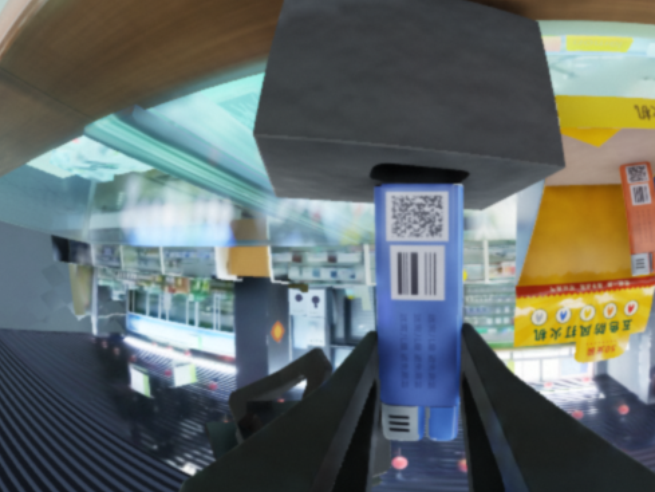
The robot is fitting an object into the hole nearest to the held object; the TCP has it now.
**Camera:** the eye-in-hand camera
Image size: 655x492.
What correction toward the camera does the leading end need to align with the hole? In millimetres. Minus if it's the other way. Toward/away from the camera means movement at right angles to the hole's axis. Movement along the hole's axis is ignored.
-0.1
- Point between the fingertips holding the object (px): (419, 341)
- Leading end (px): (419, 184)
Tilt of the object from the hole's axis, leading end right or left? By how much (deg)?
0°
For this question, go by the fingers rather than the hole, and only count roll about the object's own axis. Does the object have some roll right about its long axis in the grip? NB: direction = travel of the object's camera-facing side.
No
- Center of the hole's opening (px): (419, 175)
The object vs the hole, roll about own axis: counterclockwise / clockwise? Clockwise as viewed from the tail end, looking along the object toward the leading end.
Counterclockwise
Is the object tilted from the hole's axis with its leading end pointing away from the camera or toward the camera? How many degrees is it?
Toward, 15°
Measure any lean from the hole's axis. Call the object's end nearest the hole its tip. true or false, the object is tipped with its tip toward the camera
true
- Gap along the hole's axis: 2.8 mm
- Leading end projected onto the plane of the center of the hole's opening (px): (419, 175)
